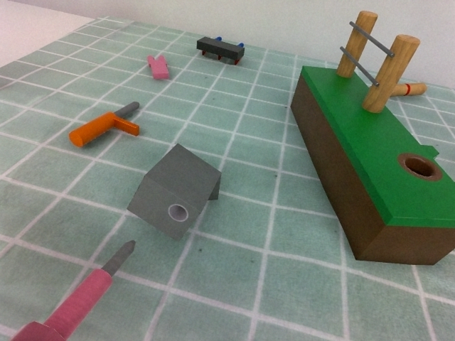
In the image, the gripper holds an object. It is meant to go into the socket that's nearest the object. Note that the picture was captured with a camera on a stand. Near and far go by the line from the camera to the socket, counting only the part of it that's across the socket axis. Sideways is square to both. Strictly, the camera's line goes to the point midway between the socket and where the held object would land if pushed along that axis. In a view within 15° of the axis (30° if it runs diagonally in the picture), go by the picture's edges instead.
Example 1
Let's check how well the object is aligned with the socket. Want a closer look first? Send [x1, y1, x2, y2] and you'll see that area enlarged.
[40, 131, 250, 341]
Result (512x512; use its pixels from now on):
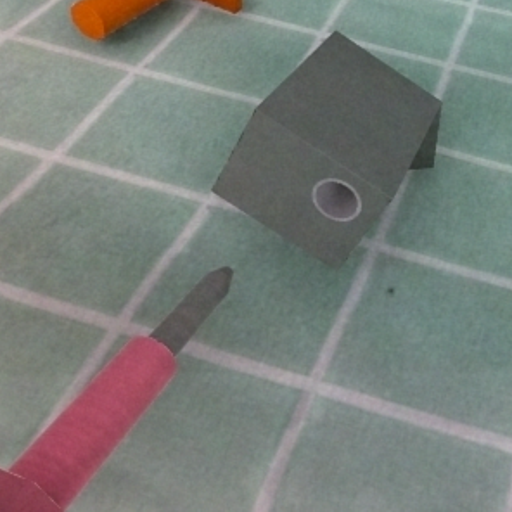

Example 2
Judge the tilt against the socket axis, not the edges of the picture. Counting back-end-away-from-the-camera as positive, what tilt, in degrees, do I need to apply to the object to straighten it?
2 degrees

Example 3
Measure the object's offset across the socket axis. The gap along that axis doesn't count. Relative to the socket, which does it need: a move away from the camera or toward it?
away

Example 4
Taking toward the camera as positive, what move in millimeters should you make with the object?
-5.7 mm

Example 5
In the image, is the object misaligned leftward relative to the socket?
Yes

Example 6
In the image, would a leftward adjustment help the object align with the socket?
No
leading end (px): (228, 270)
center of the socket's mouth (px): (336, 200)
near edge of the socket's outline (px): (346, 186)
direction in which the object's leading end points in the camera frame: [0.25, -0.40, 0.88]
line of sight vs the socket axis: 43°
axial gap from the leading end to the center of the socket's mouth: 34.5 mm
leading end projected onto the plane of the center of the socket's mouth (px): (311, 159)
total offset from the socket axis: 10.9 mm
